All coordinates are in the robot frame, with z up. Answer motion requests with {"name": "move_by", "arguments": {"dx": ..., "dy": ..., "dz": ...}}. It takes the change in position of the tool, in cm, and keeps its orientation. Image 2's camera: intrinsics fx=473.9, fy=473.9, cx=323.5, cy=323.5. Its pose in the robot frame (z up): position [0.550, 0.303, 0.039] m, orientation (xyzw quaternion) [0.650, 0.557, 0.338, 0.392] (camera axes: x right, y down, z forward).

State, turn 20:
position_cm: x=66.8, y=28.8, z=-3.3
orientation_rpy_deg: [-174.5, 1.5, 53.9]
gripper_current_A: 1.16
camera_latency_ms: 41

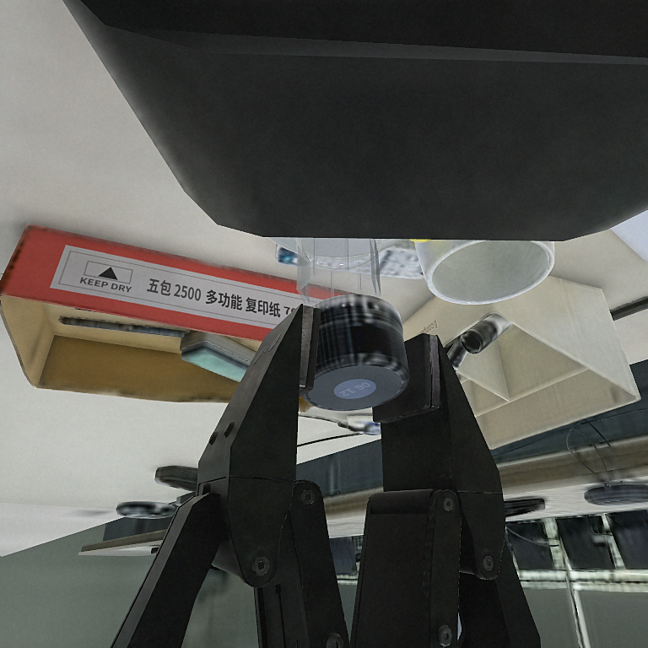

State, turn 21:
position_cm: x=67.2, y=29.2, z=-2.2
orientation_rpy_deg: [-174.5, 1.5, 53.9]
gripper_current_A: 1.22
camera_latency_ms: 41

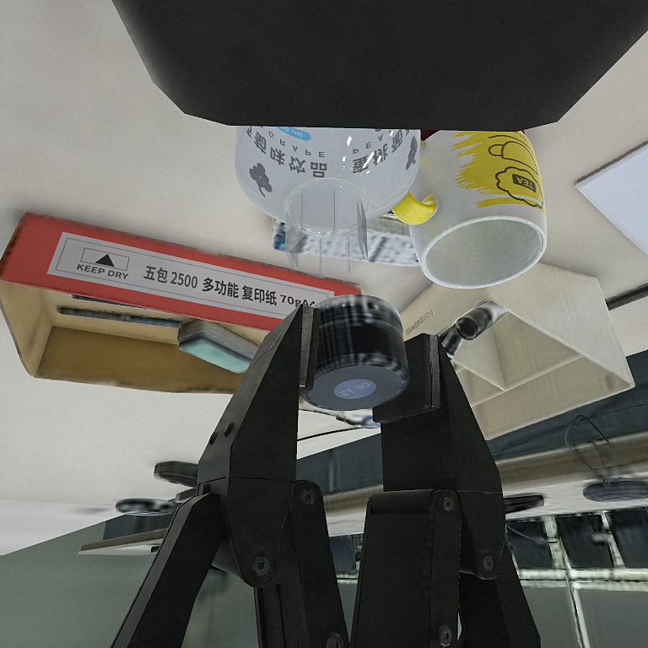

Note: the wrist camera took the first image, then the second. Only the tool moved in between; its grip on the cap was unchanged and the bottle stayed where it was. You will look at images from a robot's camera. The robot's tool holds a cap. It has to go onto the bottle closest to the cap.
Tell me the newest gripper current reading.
1.22 A
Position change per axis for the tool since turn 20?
x=0.4, y=0.4, z=1.1
